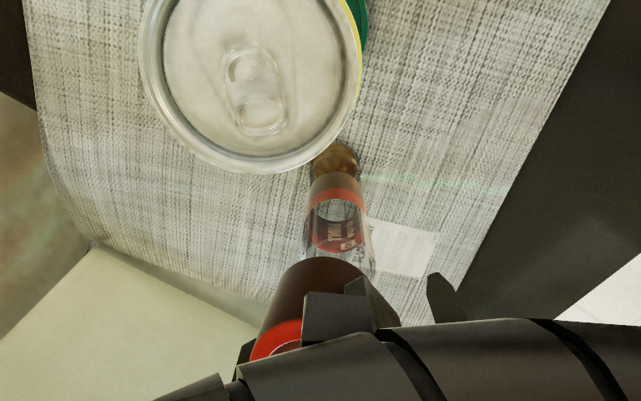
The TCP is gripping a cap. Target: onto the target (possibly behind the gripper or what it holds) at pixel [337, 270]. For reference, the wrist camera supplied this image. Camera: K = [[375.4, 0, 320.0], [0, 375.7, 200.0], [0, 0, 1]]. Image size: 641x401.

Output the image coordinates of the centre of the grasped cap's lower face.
[325, 302]

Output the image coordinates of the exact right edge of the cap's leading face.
[377, 305]

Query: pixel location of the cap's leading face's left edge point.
[275, 299]

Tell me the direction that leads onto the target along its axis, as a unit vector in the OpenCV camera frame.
[0.03, -0.46, 0.89]

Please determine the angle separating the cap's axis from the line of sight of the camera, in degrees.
33°

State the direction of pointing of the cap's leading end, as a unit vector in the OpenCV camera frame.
[0.12, -0.30, 0.95]

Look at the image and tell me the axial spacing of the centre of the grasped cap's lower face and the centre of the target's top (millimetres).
20.8 mm

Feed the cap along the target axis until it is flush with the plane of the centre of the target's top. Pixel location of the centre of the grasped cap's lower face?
[326, 268]

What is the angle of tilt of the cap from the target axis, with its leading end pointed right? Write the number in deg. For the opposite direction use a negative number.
5

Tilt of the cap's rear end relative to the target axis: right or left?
left

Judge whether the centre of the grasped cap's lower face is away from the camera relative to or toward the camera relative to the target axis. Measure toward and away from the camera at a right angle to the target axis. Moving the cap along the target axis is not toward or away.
toward

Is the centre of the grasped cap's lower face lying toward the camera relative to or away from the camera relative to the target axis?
toward

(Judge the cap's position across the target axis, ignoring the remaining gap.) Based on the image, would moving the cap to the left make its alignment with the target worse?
Yes

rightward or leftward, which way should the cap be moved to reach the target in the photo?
rightward

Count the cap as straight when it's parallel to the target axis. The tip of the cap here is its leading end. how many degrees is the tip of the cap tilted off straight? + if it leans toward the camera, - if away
-10°
